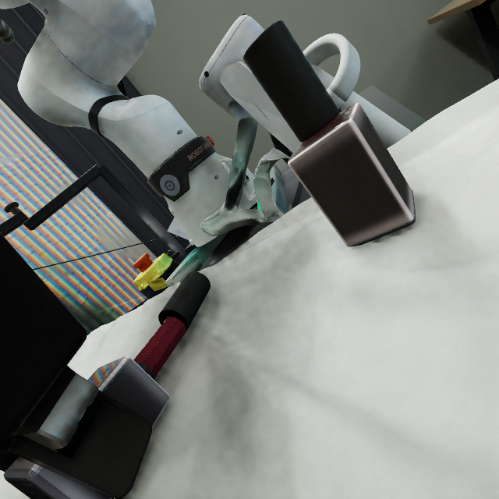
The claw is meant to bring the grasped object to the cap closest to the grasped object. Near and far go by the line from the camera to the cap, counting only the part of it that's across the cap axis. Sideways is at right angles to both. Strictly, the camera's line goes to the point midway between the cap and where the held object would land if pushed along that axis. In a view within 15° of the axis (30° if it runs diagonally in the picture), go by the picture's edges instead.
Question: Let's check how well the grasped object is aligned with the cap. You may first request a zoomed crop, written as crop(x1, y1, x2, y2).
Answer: crop(90, 280, 220, 410)
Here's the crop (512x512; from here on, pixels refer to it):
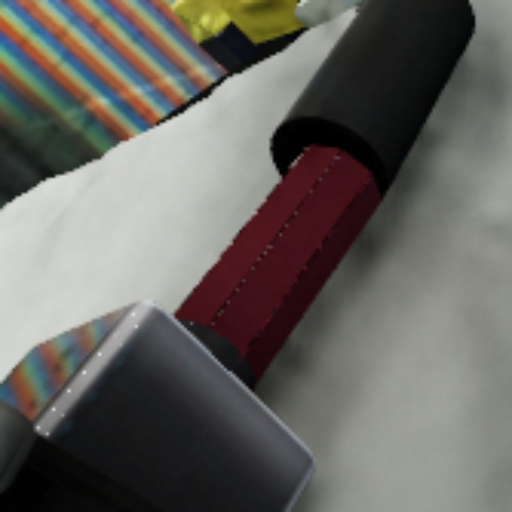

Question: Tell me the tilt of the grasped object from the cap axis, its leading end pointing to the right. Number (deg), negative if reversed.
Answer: +4.8

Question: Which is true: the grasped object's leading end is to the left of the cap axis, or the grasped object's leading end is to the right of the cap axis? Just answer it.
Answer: Right

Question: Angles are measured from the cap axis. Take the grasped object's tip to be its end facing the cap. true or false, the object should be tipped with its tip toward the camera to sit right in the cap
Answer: false

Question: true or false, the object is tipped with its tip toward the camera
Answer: true
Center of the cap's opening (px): (328,166)
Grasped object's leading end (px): (338,181)
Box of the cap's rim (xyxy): [278, 125, 379, 205]
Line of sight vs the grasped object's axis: 56.1°
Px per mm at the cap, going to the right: 7.6
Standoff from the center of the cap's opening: 0.2 cm
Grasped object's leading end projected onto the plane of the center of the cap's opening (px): (343,173)
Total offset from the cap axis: 0.2 cm
